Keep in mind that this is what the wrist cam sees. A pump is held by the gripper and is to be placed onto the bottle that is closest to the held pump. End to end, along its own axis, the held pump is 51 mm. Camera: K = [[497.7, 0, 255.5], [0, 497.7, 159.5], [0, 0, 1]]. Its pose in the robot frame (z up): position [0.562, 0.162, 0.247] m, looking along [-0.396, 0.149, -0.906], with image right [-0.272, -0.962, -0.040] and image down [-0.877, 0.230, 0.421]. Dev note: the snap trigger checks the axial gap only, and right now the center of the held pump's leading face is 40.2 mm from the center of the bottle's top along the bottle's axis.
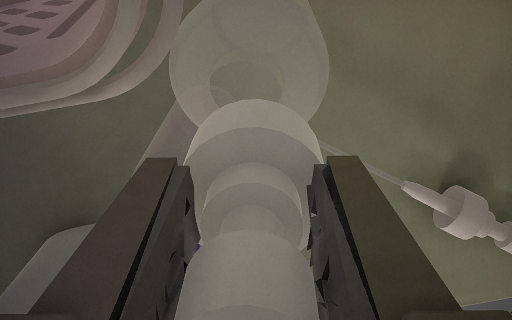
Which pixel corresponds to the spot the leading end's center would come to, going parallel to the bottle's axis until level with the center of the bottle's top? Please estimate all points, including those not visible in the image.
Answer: [261, 96]
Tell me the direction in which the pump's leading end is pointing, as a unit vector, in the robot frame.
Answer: [0.01, 0.01, -1.00]
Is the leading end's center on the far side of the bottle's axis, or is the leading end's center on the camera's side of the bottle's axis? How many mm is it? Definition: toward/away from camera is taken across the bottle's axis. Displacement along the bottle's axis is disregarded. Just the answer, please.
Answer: Far side, 2.7 mm
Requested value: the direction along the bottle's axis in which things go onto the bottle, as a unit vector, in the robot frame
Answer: [0.00, 0.00, -1.00]
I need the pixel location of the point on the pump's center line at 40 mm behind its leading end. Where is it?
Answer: [245, 308]
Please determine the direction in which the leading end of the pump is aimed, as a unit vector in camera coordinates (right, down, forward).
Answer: [0.03, -0.43, 0.90]
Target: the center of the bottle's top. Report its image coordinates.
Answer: [246, 84]
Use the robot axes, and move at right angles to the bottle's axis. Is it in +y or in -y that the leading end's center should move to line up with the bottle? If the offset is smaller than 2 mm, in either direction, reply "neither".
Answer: +y
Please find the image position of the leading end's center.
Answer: [255, 161]
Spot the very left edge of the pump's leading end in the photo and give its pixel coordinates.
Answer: [189, 152]
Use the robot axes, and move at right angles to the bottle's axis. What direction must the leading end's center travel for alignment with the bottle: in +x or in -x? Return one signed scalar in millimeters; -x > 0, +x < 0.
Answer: -4.2
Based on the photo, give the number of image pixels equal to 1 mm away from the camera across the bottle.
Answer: 3.7
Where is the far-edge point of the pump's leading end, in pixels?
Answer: [246, 217]
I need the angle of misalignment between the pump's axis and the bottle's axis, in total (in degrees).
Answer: 1°
